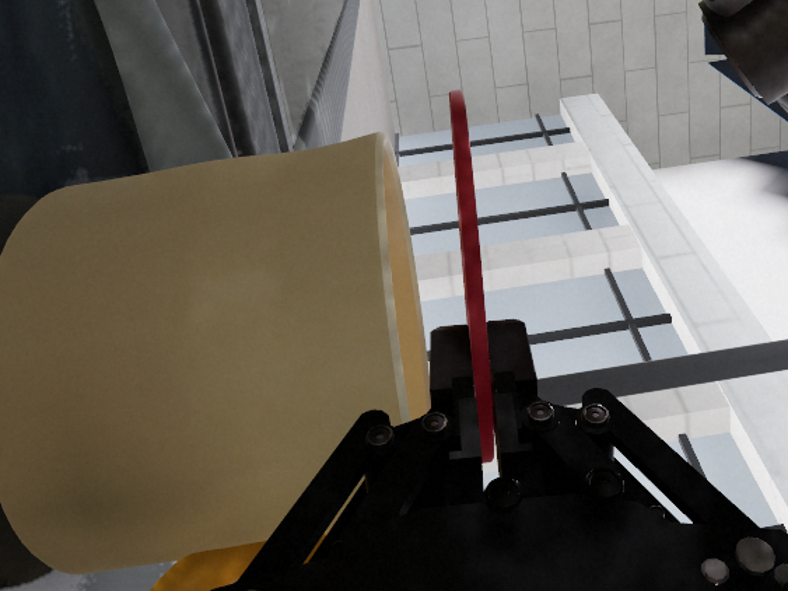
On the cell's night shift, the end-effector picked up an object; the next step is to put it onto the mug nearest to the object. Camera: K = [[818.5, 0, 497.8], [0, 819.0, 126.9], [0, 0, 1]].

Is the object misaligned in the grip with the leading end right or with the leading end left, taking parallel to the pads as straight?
left
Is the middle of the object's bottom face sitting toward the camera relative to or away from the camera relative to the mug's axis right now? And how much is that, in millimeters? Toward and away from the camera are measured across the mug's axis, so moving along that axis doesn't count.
Unclear from this view: somewhere between 7.0 mm toward and 14.0 mm away. I'd look again from closer, or from another side.
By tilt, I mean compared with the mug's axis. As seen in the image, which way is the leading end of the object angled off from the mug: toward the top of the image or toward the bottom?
top
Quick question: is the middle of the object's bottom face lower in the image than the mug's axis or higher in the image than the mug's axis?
higher
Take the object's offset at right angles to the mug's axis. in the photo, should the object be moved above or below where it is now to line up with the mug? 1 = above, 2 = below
2
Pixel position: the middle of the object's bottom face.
[463, 270]
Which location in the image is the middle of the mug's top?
[412, 318]
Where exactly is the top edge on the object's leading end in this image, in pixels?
[448, 95]
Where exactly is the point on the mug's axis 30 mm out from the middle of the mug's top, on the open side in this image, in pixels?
[533, 299]
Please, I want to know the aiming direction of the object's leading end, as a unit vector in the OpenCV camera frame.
[-0.99, 0.08, -0.06]
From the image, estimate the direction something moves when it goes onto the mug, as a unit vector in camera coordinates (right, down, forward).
[-0.99, 0.14, -0.07]
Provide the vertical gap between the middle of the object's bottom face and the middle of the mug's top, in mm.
13.9 mm
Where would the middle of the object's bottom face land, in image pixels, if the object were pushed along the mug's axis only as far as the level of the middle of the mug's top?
[407, 278]
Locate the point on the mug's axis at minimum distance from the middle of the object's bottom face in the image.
[468, 309]
